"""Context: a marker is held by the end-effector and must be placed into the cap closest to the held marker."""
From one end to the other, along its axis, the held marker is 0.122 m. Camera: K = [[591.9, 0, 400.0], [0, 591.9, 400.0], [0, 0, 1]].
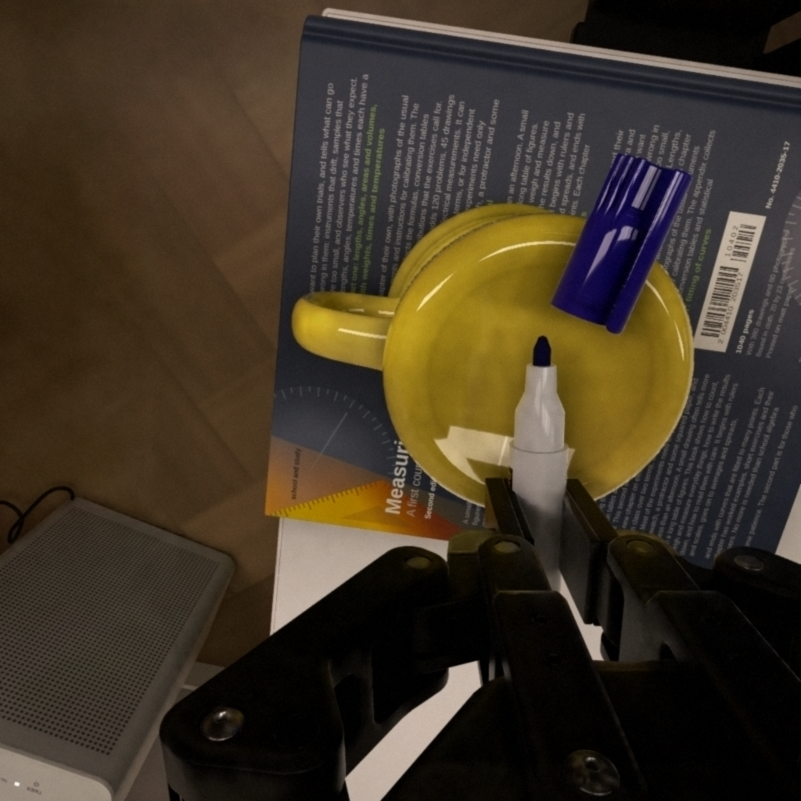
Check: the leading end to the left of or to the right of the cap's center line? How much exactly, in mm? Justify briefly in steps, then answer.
Leading end at [542, 335], cap at [578, 315]
Gap along the axis ≈ 7.2 mm
Pushed straight in, it lands at [554, 308]
Its miss has a component of 24.8 px left
Scale that way ≈ 4.09 px/mm
Offset = 24.8 / 4.09 = 6.1 mm
=> 6.1 mm left
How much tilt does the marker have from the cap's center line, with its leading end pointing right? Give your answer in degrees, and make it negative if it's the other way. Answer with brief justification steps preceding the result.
Leading end at [542, 335]
50 mm back along its center line: [535, 521]
If it were straight, that would be at [469, 502]
The difference has a component of 68.1 px right
At about 3.78 px/mm, that's 68.1 / 3.78 = 18.0 mm
Its rear end leans asin(18.0 / 50) = 21° that way, so its leading end points left
=> -21
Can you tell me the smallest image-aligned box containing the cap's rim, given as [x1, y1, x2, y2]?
[553, 305, 603, 325]
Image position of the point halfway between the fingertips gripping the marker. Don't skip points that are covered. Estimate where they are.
[530, 511]
